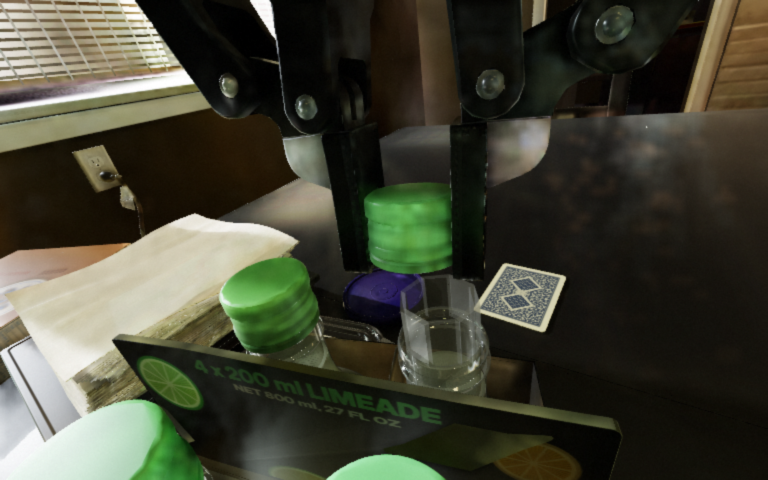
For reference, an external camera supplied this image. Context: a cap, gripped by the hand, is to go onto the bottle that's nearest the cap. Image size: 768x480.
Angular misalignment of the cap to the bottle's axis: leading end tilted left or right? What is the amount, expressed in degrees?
left, 2.8 deg

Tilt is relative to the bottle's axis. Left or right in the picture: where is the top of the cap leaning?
Right

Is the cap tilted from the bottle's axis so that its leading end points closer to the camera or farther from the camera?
closer

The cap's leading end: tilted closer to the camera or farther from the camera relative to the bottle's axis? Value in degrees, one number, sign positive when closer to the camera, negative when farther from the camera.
8.6

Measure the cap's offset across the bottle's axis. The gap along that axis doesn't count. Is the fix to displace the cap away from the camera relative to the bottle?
No

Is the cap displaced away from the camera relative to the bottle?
Yes

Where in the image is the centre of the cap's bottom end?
[415, 254]

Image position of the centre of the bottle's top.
[437, 297]

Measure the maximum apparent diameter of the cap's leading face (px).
92 px

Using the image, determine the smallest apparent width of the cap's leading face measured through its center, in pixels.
36 px

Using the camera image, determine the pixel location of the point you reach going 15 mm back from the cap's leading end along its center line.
[412, 200]

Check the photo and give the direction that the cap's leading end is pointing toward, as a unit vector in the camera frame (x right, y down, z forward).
[0.09, 0.94, 0.34]

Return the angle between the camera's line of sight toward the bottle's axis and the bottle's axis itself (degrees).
51.0 deg

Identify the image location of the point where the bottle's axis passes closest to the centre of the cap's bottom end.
[436, 278]

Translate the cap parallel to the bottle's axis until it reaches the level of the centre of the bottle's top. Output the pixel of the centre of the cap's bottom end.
[417, 270]

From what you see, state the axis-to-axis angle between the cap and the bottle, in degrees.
9.1 deg
